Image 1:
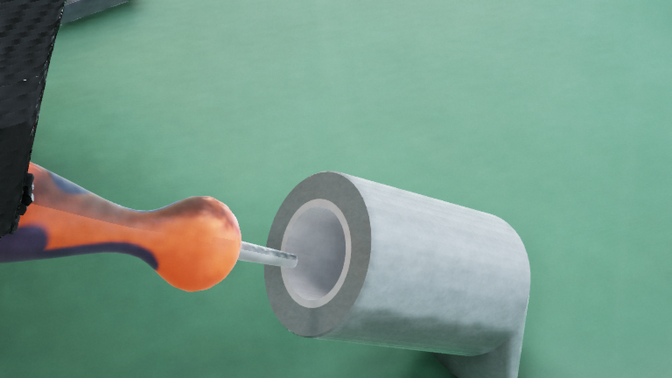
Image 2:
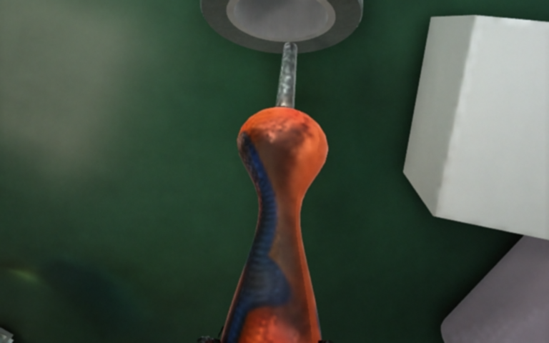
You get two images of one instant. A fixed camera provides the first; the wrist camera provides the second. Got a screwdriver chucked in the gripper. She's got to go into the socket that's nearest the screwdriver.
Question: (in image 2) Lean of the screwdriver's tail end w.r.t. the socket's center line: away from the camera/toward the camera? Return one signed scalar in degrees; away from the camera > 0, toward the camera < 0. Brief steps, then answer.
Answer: If it were straight, the screwdriver would be seen about 62° from end-on
It's seen about 63° from end-on
Its tail end leans 63 - 62 = 1° away from the camera, so its leading end points toward the camera
Answer: 1
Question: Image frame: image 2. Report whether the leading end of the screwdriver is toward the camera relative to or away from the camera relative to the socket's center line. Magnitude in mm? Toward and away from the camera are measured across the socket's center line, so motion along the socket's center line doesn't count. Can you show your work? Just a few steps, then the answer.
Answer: Image 2: leading end at (290, 44), socket at (280, 16)
Image 1: leading end at (294, 261), socket at (314, 252)
Let g be the gap along the axis, d the offset away from image 2's camera, and s the offset to the right in image 2
s ≈ 2.6 mm
In image 2 it looks 6.1 mm out along the axis: 0.85 g + 0.52 d - 0.01 s = 6.1
In image 1 it looks 2.7 mm across the axis (down is positive): 0.89 d + 0.45 s = 2.7
Solving: g = 6.2 mm, d = 1.7 mm
Answer: away, 1.7 mm
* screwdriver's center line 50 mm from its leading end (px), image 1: (77, 224)
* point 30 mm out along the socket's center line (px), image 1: (200, 230)
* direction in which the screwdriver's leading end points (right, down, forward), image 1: [0.76, 0.19, 0.63]
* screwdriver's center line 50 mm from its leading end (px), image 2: (275, 262)
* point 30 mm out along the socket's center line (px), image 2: (272, 139)
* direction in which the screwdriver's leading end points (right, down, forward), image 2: [0.07, -0.98, 0.21]
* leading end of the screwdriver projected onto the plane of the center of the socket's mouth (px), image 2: (291, 20)
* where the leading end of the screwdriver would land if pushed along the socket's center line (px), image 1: (316, 265)
